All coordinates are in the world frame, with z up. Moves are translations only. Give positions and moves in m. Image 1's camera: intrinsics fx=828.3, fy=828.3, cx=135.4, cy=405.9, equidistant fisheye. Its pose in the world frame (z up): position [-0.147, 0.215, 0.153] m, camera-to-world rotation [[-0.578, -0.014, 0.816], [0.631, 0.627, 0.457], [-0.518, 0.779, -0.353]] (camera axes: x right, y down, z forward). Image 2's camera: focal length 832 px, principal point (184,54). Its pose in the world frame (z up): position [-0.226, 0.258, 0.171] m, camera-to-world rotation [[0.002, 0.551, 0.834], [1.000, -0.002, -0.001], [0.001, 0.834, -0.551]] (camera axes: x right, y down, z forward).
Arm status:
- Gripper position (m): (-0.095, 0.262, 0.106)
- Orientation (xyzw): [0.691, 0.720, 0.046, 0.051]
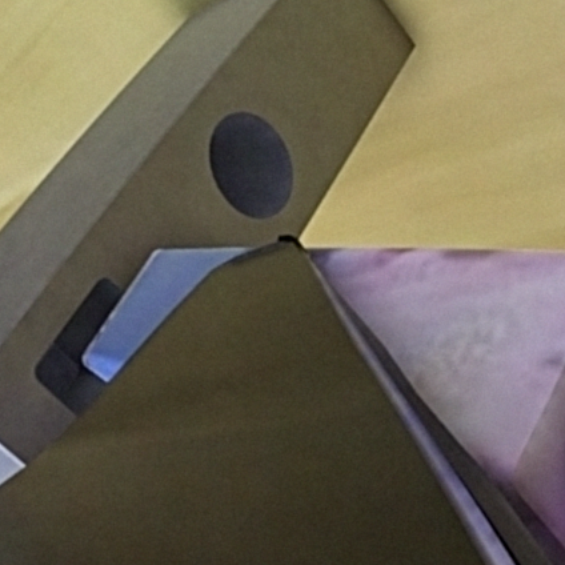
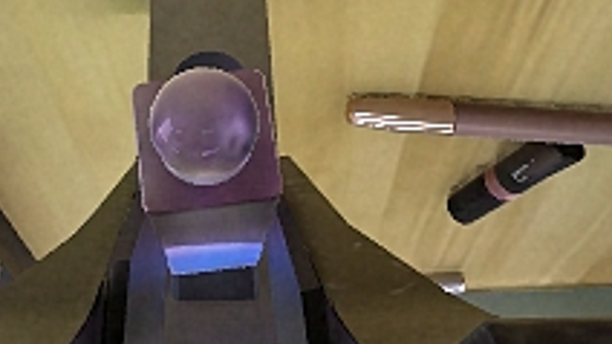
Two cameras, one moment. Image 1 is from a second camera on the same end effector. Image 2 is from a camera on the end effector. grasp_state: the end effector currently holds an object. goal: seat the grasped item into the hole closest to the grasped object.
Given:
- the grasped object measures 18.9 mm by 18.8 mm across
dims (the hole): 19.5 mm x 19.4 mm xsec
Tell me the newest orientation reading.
[0.691, 0.720, 0.046, 0.051]
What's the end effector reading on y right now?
0.262
